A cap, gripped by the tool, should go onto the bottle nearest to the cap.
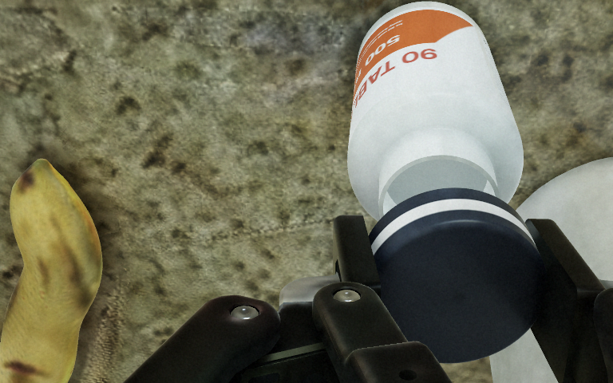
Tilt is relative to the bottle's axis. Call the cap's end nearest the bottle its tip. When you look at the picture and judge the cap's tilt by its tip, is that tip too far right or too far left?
The tip is too far left.
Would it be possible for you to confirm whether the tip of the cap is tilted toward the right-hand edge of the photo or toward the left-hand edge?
It is tilted toward the left-hand edge.
